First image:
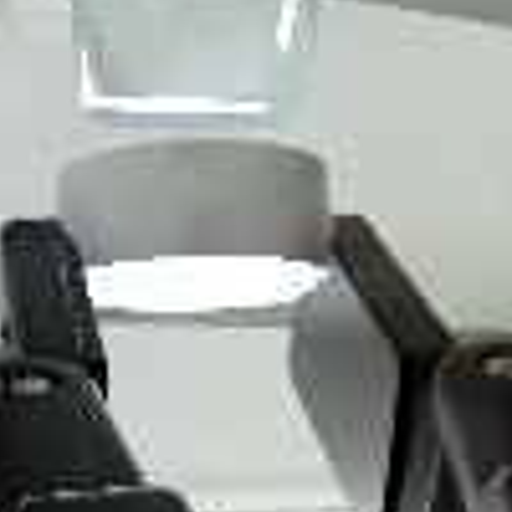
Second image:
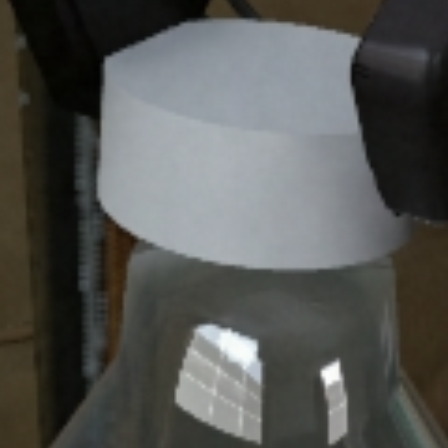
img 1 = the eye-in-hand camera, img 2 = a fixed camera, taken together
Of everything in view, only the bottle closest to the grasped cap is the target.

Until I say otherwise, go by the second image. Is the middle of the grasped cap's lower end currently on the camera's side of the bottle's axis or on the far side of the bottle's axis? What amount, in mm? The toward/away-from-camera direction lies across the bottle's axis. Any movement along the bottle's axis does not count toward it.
0.2 mm to the camera's side

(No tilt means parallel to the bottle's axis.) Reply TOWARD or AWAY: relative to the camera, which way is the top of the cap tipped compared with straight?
AWAY

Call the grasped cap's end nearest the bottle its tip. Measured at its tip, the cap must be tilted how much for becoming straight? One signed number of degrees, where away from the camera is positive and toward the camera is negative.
+5.7°

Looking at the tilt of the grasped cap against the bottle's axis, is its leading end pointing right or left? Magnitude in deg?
3.7° left

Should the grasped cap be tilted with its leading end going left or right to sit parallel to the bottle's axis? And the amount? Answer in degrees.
3.7° right

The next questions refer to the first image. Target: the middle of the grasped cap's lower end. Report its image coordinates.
(192, 176)

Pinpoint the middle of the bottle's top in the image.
(195, 111)

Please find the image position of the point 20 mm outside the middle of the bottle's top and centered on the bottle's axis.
(195, 295)

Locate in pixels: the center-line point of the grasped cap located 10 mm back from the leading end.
(195, 267)

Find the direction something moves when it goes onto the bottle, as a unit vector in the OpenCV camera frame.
[0.03, -0.98, 0.22]

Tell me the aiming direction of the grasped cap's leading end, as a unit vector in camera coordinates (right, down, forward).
[0.02, -0.94, 0.33]

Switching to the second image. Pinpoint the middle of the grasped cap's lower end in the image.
(259, 199)

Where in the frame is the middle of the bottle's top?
(261, 265)

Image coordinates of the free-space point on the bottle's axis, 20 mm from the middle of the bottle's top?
(269, 66)

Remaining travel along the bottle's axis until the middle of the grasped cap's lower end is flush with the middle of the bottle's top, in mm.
7.1 mm

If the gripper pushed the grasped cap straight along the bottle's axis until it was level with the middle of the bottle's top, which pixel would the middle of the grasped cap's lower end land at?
(256, 266)

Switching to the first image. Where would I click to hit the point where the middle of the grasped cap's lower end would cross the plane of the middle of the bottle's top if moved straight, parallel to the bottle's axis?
(192, 112)
